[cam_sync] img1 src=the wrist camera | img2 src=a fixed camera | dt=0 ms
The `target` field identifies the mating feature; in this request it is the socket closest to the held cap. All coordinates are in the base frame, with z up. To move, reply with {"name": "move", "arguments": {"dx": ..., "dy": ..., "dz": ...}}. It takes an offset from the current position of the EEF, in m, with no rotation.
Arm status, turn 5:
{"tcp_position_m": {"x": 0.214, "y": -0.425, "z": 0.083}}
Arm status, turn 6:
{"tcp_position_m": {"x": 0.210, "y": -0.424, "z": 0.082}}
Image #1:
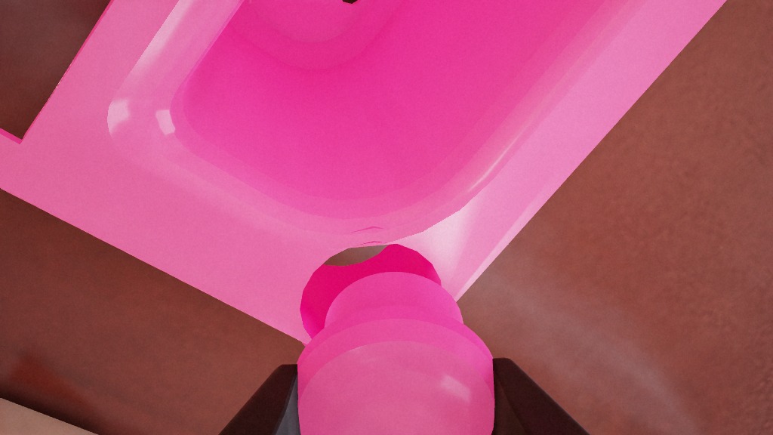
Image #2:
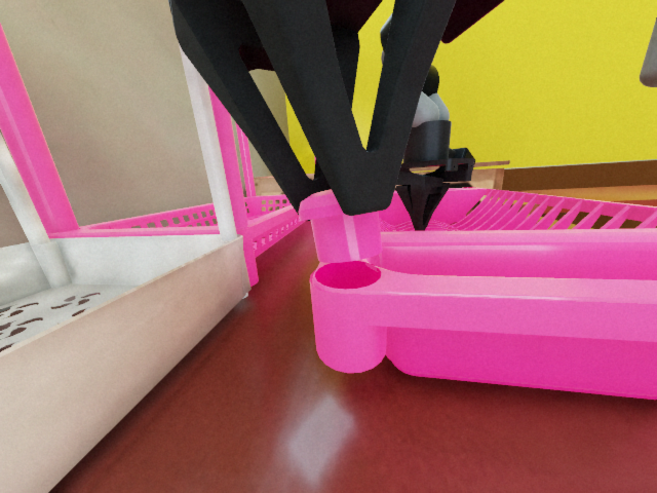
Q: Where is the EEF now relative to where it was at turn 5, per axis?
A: {"x": -0.004, "y": 0.001, "z": -0.001}
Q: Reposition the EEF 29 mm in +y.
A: {"name": "move", "arguments": {"dx": 0.000, "dy": 0.029, "dz": 0.000}}
